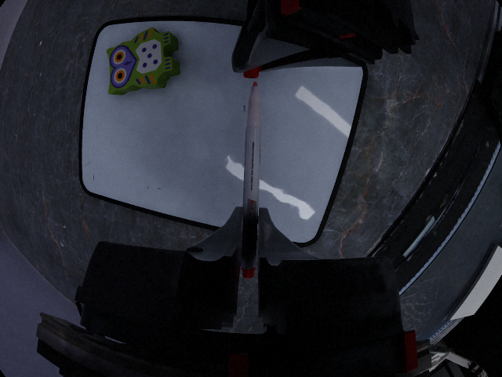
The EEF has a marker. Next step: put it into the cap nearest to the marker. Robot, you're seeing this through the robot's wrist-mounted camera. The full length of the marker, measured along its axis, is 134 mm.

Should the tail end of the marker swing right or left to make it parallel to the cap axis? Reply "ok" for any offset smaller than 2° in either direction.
ok

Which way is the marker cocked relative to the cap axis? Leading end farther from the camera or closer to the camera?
farther

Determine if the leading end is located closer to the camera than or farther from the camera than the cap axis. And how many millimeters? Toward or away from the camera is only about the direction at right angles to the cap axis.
Unclear from this view: somewhere between 18.0 mm closer and 1.0 mm closer. A closer look or another angle would help.

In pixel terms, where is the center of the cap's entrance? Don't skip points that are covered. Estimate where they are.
(251, 77)

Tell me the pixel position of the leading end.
(255, 81)

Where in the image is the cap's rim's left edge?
(244, 76)

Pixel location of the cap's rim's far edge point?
(251, 78)

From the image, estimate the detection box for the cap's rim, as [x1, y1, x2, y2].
[244, 76, 257, 78]

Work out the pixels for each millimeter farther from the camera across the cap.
0.2

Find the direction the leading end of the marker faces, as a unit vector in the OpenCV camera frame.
[0.04, -1.00, -0.08]

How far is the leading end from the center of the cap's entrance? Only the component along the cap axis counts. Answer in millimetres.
3.8 mm

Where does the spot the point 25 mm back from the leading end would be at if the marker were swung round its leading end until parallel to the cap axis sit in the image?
(254, 117)

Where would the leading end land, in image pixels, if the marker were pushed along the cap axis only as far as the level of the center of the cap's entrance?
(255, 76)

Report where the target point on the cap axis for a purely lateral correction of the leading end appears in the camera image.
(250, 82)
